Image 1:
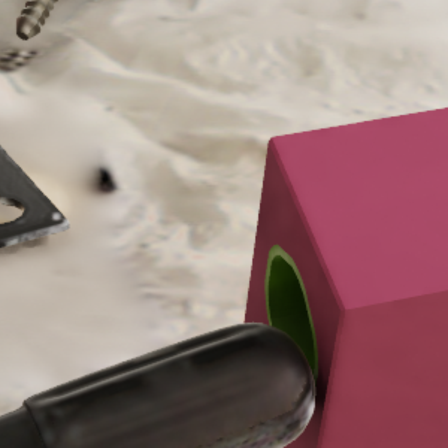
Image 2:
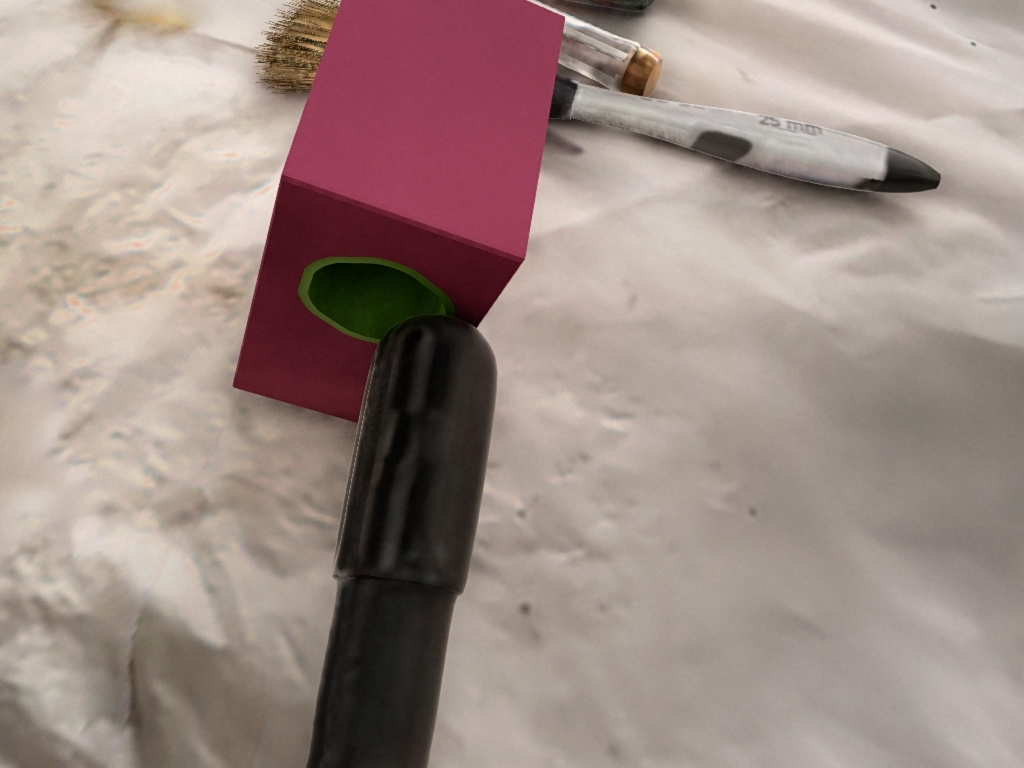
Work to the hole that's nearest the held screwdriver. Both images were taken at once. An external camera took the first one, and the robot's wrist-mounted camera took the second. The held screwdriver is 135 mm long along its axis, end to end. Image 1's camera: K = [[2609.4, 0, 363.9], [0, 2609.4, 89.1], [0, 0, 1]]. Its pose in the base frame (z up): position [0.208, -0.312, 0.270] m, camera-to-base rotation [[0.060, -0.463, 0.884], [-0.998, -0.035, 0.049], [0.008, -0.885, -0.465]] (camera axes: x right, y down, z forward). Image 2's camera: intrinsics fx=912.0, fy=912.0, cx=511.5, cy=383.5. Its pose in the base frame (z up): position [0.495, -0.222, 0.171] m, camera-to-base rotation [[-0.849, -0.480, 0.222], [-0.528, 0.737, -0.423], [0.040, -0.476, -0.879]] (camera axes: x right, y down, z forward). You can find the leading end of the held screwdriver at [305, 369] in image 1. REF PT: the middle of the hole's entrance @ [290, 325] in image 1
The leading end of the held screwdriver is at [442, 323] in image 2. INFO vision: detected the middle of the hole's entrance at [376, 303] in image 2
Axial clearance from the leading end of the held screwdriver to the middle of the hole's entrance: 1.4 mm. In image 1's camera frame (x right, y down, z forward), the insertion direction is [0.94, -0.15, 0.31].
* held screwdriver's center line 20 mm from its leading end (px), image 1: [183, 413]
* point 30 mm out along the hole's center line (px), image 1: [105, 361]
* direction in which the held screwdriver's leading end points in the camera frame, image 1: [0.92, -0.31, 0.25]
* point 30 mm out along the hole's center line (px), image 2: [333, 473]
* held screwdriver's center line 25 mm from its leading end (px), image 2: [418, 474]
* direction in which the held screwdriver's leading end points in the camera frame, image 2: [0.12, -0.94, 0.33]
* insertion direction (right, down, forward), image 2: [0.14, -0.87, 0.48]
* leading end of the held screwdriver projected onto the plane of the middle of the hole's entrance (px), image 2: [443, 316]
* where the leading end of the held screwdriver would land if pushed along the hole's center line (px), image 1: [314, 367]
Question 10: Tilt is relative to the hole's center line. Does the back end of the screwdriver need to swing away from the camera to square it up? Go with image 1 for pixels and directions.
No
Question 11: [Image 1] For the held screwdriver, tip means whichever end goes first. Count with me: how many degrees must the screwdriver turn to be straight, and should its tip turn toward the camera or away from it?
4 degrees, away from the camera.
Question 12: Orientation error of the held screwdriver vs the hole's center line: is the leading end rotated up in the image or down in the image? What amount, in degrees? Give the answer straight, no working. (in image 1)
9° up
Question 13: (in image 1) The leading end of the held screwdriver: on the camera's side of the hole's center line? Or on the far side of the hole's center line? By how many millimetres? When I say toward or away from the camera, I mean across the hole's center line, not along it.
8.4 mm to the camera's side
